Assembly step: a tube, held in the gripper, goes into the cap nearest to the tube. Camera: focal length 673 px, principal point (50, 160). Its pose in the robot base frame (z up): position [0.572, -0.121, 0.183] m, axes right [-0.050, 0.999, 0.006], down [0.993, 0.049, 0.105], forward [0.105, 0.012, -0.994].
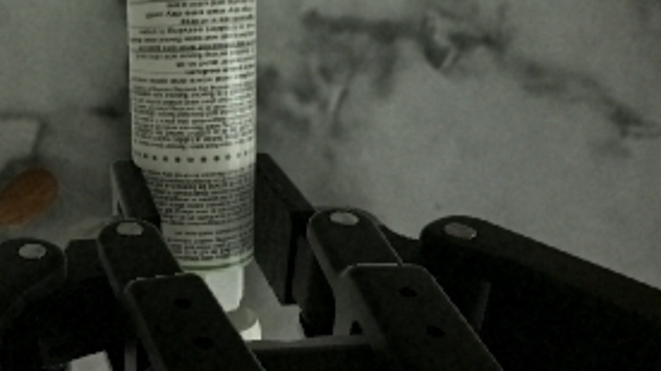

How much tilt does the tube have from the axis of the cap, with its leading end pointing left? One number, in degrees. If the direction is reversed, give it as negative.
6

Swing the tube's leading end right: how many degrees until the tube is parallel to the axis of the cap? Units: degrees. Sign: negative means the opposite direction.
6

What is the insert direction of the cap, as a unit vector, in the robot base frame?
[0.98, 0.19, 0.04]

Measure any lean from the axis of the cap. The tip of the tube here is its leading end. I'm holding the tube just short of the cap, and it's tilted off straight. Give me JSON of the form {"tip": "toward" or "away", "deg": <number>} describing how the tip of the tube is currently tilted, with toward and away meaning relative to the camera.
{"tip": "away", "deg": 8}

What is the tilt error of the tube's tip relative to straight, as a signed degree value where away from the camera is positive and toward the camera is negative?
+8°

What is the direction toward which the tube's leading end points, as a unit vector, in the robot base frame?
[0.99, 0.11, -0.11]
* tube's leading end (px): (195, 296)
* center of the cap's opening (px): (199, 320)
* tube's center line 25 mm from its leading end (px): (194, 201)
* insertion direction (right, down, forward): [0.14, 0.99, 0.07]
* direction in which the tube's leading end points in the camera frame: [0.06, 0.97, 0.22]
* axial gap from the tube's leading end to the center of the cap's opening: 6 mm
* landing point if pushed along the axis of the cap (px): (198, 320)
